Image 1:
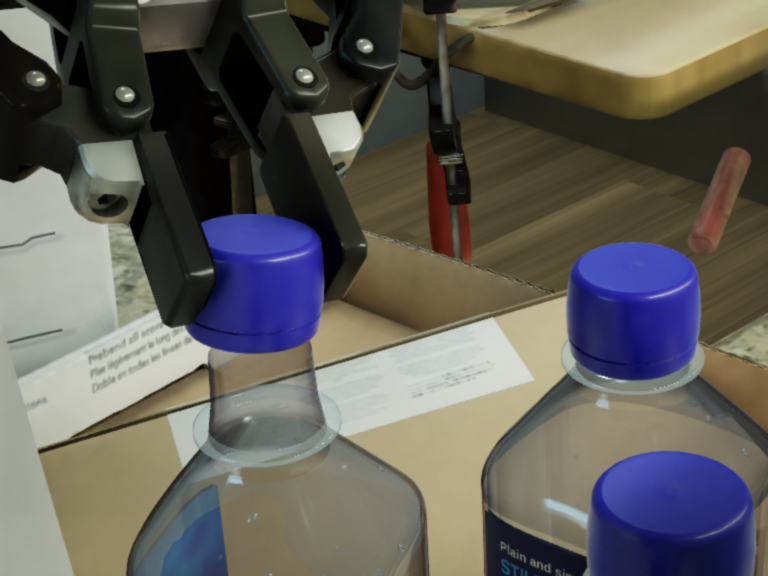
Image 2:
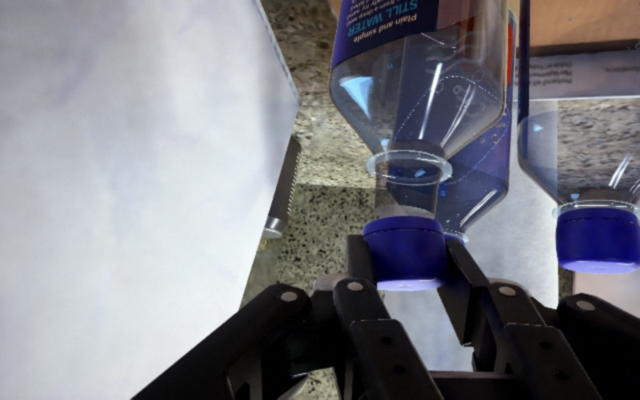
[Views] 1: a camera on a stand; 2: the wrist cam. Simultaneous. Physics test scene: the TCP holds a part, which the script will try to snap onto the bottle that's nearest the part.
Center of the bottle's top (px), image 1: (259, 351)
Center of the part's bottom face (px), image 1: (252, 327)
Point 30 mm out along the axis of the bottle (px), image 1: (247, 227)
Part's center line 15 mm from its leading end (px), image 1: (253, 263)
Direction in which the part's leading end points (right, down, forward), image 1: [-0.04, 0.93, 0.37]
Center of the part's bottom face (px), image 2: (401, 227)
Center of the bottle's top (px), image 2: (403, 214)
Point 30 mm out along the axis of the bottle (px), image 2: (395, 294)
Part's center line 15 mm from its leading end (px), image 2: (403, 266)
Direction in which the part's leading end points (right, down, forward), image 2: [0.01, -0.94, 0.33]
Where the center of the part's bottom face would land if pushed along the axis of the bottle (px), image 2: (402, 213)
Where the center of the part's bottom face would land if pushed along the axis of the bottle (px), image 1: (254, 349)
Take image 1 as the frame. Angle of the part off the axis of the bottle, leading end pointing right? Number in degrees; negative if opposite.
-6
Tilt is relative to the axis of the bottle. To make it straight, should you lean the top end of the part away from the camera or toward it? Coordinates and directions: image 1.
toward
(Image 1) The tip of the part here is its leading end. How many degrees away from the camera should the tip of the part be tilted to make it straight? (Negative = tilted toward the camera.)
5°
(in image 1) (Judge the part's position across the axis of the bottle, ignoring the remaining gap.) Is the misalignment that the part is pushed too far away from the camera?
Yes
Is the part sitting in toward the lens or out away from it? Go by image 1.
out
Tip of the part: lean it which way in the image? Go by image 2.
Right
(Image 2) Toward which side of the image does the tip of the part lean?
Left
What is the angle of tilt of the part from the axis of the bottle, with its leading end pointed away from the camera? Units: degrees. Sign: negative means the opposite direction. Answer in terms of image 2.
1
